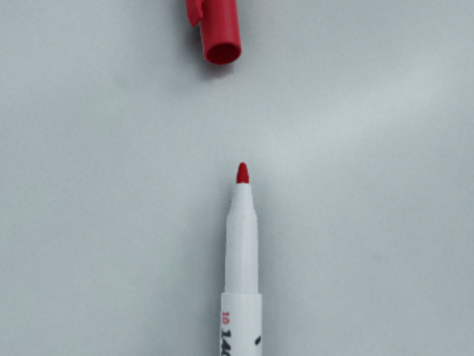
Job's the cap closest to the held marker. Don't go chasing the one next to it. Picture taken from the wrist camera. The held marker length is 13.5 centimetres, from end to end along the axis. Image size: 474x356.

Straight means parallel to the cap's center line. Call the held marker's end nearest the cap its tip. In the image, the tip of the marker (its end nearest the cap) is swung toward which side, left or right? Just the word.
right
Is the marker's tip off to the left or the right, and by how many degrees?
The right, 7°
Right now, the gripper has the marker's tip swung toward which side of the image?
Right
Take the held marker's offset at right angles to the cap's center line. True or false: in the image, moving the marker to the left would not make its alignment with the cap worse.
True
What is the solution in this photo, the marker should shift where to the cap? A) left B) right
A
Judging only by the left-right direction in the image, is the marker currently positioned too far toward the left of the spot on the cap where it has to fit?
No
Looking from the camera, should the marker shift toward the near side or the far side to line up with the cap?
Far side
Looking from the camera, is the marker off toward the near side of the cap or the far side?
Near side
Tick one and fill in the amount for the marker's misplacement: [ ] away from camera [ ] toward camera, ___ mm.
Toward camera, 2.7 mm
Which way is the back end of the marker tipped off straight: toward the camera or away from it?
The back end is tipped toward the camera.
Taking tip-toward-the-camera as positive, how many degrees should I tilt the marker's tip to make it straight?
10 degrees
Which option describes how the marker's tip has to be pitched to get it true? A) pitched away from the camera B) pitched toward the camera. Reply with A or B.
B
